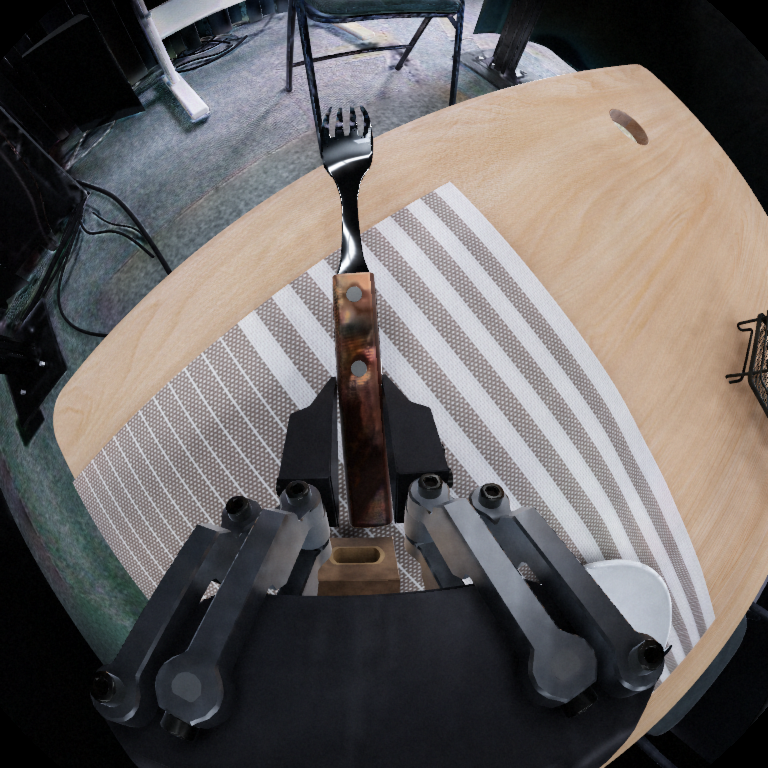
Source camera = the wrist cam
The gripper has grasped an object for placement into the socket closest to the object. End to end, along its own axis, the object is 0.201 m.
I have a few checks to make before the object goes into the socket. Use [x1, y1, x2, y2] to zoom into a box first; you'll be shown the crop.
[250, 360, 500, 610]
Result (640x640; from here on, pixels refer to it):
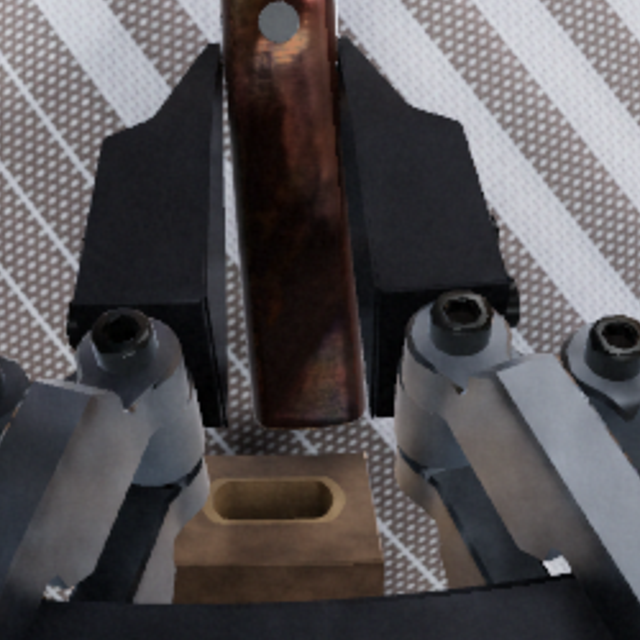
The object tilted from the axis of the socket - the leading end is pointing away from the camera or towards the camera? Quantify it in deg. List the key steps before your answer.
If it were straight, the object would be seen about 59° from end-on
It's seen about 63° from end-on
Its rear end leans 63 - 59 = 4° away from the camera, so its leading end points towards the camera
=> 4° towards
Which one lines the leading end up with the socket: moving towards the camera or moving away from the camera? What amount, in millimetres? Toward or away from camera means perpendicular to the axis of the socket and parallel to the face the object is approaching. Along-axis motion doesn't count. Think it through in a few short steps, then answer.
Leading end at (310, 422), socket at (272, 499)
Gap along the axis ≈ 9.3 mm
Pushed straight in, it lands at (311, 469)
Its miss has a component of 29.5 px away from the camera
Scale that way ≈ 3.49 px/mm
Offset = 29.5 / 3.49 = 8.5 mm
=> 8.5 mm towards
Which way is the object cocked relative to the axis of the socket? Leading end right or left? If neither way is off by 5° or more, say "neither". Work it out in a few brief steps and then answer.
Leading end at (310, 422)
50 mm back along its center line: (286, 114)
If it were straight, that would be at (306, 117)
The difference has a component of 19.6 px left
At about 6.91 px/mm, that's 19.6 / 6.91 = 2.8 mm
Its rear end leans asin(2.8 / 50) = 3° that way, so its leading end points right
=> neither
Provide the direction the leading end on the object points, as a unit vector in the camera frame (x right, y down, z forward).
[0.06, 1.00, 0.07]
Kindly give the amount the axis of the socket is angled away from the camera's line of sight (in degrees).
54
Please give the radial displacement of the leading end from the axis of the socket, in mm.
10.6
